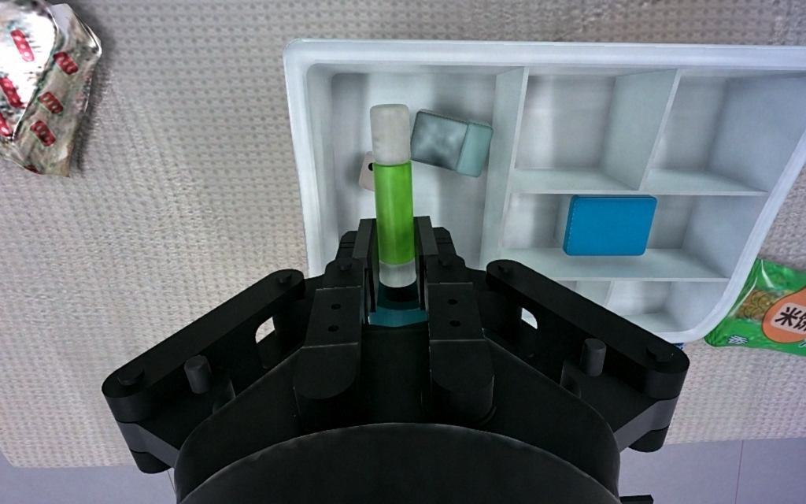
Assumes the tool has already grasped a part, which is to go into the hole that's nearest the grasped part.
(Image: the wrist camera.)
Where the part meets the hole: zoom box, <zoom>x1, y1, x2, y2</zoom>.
<zoom>310, 140, 500, 330</zoom>
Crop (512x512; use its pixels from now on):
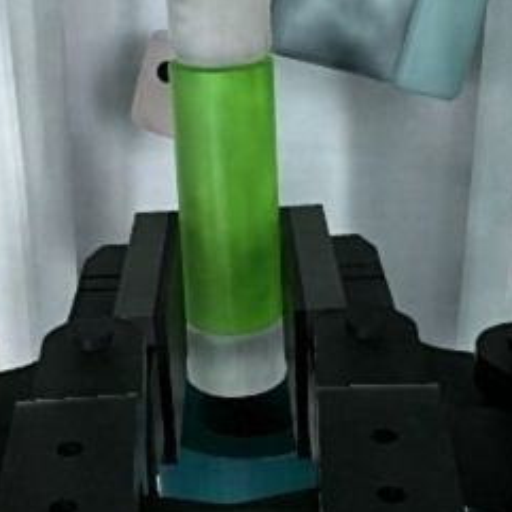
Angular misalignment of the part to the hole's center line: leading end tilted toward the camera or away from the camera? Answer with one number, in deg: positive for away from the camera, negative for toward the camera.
0
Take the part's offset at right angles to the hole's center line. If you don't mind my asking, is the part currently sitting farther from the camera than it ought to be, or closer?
farther
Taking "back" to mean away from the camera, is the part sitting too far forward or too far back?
too far back
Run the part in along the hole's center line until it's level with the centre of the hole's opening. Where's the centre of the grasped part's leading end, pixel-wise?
[238, 398]
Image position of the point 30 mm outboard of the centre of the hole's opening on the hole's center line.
[242, 227]
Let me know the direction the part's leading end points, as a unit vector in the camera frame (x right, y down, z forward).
[0.04, 0.91, 0.41]
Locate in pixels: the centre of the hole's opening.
[250, 409]
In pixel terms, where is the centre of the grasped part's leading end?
[237, 375]
